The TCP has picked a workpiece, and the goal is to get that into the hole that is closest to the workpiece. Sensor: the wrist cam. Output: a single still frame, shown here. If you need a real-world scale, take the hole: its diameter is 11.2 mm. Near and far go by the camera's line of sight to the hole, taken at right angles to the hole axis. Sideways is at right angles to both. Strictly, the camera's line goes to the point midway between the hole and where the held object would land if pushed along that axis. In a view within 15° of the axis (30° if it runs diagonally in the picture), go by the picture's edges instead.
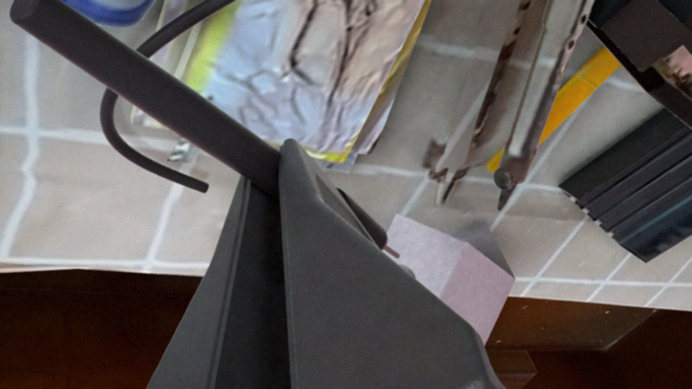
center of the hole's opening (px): (397, 283)
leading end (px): (399, 257)
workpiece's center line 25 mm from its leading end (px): (352, 225)
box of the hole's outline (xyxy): [380, 264, 416, 303]
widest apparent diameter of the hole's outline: 40 px
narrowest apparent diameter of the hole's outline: 35 px
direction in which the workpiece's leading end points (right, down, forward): [0.50, 0.37, 0.78]
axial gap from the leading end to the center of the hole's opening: 0.018 m
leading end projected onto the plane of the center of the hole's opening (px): (426, 272)
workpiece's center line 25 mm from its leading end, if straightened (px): (354, 232)
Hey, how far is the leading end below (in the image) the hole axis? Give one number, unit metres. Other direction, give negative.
-0.007
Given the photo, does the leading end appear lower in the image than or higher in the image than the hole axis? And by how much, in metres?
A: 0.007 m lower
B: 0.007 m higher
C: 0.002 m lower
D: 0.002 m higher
B
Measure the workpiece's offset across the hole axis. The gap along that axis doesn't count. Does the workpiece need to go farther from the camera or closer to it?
Farther from the camera, by 6 mm.
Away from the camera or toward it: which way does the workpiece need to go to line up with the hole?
away
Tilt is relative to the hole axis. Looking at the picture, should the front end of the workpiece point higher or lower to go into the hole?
higher
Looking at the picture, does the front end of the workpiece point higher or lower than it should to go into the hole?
lower
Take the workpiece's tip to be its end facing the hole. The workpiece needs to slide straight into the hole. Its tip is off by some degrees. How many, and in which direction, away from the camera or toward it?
3 degrees, toward the camera.
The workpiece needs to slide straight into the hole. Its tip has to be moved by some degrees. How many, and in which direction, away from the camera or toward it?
3 degrees, away from the camera.
